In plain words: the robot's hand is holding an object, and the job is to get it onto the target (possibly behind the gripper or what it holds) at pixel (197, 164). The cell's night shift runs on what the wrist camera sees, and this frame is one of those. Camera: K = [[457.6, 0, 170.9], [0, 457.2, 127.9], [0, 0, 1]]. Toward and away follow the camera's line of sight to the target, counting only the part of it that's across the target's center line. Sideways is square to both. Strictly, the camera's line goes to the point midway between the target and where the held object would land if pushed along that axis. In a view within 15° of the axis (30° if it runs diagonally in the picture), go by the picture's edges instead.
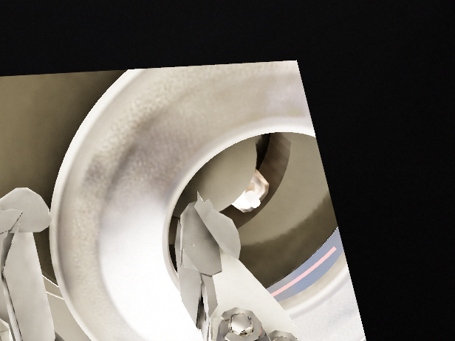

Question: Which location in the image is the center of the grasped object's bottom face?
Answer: (265, 223)

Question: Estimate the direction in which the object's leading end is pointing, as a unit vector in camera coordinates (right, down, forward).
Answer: [-0.19, -0.32, 0.93]

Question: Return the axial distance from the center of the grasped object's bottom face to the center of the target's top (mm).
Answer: 8.7 mm

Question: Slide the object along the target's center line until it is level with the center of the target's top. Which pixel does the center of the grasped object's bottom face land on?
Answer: (255, 209)

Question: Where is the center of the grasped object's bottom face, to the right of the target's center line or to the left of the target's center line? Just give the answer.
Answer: right

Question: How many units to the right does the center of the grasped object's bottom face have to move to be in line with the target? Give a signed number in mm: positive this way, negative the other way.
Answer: -8.5

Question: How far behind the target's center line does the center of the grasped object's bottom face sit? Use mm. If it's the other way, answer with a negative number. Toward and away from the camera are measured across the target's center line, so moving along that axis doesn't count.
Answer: 27.1

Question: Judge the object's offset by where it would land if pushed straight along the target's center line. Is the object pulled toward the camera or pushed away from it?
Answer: pushed

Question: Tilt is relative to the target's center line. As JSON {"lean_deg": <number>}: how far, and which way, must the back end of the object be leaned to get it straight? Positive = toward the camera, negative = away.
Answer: {"lean_deg": -1.6}

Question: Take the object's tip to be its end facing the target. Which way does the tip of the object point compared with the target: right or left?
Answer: Left

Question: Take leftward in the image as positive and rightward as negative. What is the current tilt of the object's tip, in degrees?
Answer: 1.6°
